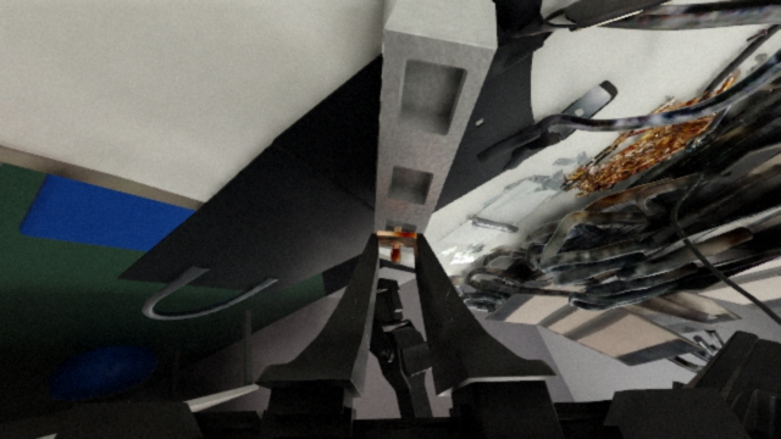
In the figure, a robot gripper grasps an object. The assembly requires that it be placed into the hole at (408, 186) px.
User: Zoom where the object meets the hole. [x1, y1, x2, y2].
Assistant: [330, 120, 500, 290]
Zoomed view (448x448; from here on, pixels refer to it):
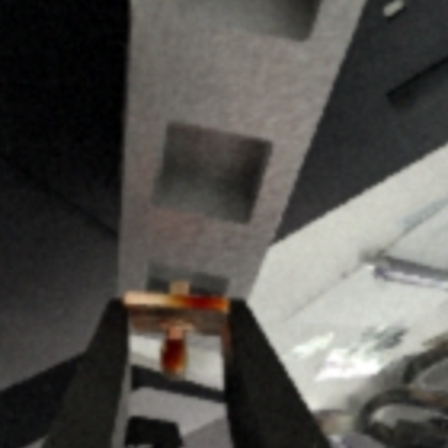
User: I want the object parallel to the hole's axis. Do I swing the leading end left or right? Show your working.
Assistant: Leading end at [179, 284]
10 mm back along its center line: [176, 331]
If it were straight, that would be at [170, 326]
The difference has a component of 6.7 px right
At about 4.98 px/mm, that's 6.7 / 4.98 = 1.3 mm
Its back end leans asin(1.3 / 10) = 7° that way, so its leading end points left
So: right
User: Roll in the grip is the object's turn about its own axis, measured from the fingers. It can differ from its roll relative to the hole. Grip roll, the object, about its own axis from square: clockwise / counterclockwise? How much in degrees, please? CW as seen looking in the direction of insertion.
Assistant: counterclockwise, 5°
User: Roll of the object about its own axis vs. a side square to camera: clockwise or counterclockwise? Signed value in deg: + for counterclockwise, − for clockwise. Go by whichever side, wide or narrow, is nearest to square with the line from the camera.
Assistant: 3
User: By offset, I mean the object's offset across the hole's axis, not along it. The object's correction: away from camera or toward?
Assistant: Toward the camera.
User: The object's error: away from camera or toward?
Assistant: Away from the camera.
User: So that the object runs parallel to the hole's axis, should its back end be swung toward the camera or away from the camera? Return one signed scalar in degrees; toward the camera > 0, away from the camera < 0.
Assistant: 15
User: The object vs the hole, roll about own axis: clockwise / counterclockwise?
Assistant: counterclockwise
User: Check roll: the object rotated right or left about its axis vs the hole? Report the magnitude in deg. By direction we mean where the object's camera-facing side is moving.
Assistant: left, 6°
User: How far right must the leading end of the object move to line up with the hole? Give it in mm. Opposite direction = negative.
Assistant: 1.0
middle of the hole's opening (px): [208, 176]
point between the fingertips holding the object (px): [171, 311]
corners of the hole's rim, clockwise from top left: [161, 118], [275, 141], [248, 225], [151, 204]
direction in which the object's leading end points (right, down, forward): [0.08, -0.95, 0.30]
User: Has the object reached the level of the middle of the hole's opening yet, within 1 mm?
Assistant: no
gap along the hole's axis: 14.7 mm
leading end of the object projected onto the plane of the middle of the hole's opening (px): [192, 227]
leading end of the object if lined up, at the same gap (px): [195, 236]
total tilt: 17°
